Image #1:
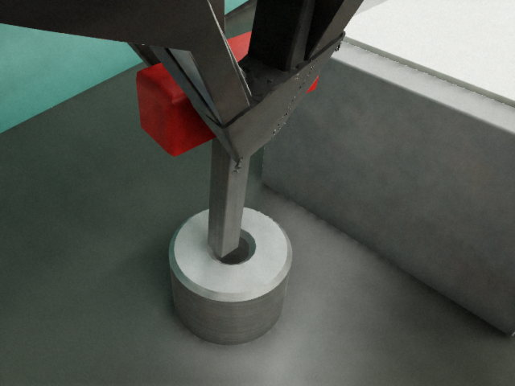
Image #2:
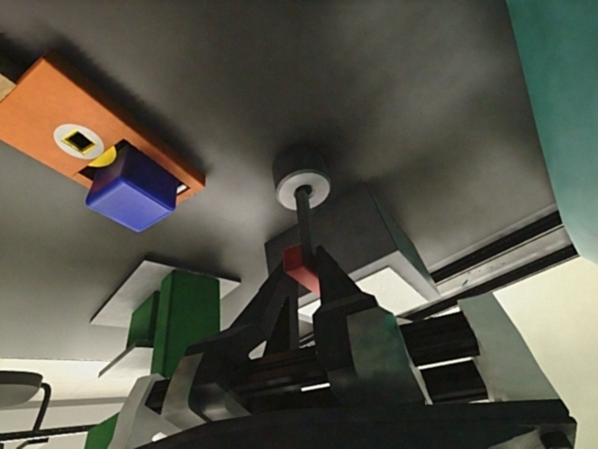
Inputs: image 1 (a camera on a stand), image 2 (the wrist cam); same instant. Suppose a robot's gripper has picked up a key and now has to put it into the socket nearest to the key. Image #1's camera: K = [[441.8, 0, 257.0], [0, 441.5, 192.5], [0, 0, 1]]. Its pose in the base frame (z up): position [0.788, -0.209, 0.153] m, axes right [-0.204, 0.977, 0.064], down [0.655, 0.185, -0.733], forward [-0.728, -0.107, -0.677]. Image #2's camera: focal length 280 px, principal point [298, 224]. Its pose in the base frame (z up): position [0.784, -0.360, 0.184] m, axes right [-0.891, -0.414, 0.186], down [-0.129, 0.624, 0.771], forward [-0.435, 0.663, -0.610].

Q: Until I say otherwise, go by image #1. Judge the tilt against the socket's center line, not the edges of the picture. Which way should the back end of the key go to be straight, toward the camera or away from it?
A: Away from the camera, by 6°.

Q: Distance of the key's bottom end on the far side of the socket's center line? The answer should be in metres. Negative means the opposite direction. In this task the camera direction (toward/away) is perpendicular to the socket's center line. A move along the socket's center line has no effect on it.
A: -0.0038

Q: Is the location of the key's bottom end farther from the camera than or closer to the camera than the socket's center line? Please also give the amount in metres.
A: 0.0038 m closer

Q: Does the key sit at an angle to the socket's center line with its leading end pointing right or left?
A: Left

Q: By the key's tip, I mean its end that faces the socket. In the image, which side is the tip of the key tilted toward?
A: Left

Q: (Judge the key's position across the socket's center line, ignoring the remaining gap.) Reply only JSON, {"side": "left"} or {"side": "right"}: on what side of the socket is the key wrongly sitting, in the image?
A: {"side": "left"}

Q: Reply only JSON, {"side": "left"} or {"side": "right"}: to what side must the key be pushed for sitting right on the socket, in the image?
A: {"side": "right"}
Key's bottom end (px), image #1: [222, 245]
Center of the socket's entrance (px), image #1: [231, 245]
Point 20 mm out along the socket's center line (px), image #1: [232, 205]
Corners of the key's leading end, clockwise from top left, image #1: [206, 243], [224, 232], [239, 247], [221, 259]
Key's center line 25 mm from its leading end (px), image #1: [227, 197]
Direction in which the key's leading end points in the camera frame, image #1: [-0.11, 0.66, 0.74]
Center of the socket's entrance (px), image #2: [304, 192]
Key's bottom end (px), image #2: [301, 194]
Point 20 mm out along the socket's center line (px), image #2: [309, 211]
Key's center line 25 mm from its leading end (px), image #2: [304, 219]
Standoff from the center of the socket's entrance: 0.0044 m
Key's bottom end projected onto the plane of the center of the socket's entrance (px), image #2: [300, 190]
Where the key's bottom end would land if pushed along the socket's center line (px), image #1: [222, 253]
